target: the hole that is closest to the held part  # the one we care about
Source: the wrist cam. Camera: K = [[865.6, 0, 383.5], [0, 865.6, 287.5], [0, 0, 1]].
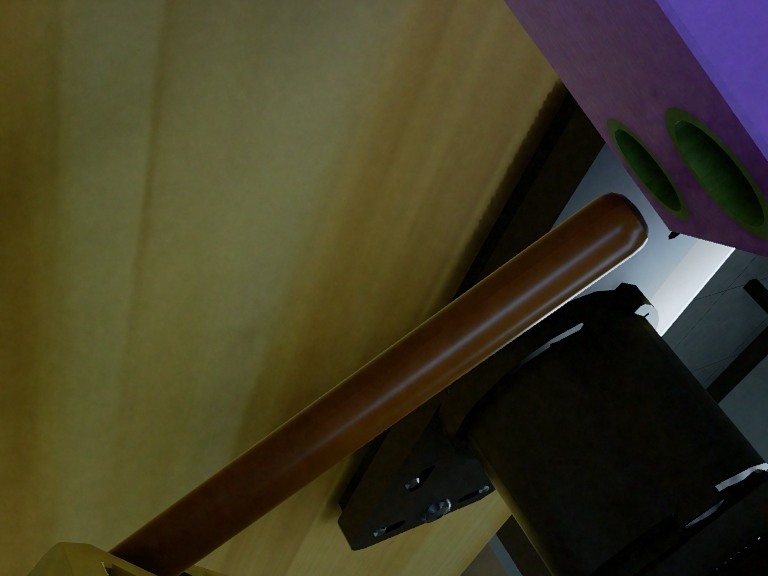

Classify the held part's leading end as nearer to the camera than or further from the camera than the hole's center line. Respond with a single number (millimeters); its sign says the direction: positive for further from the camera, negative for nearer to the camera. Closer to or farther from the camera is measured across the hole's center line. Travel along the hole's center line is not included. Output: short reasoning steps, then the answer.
Leading end at (637, 210), hole at (647, 170)
Gap along the axis ≈ 4.6 mm
Pushed straight in, it lands at (673, 184)
Its miss has a component of 12.0 px nearer to the camera
Scale that way ≈ 2.06 px/mm
Offset = 12.0 / 2.06 = 5.8 mm
=> -5.8
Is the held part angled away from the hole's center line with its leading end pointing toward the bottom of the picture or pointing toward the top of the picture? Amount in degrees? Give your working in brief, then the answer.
Leading end at (637, 210)
50 mm back along its center line: (267, 474)
If it were straight, that would be at (270, 481)
The difference has a component of 7.3 px toward the top of the picture
At about 8.91 px/mm, that's 7.3 / 8.91 = 0.8 mm
Its tail end leans asin(0.8 / 50) = 1° that way, so its leading end points toward the bottom of the picture
=> Down, 1 degree
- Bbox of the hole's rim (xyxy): [614, 128, 680, 211]
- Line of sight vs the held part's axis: 80 degrees
